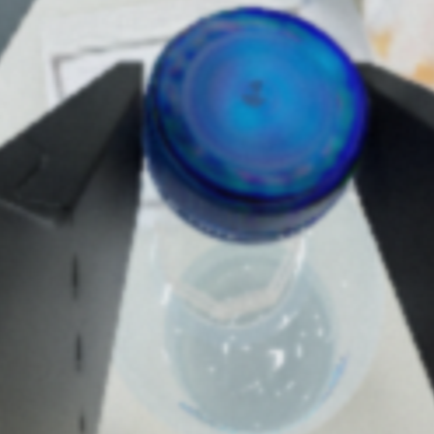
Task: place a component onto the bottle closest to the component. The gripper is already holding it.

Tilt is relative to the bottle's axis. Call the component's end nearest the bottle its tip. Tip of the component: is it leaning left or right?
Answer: Left.
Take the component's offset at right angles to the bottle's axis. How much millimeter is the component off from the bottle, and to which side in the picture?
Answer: 5.8 mm to the right
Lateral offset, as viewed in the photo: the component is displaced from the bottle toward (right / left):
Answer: Right
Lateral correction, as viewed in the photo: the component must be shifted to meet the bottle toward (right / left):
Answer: Left
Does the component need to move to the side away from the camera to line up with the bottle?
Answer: No
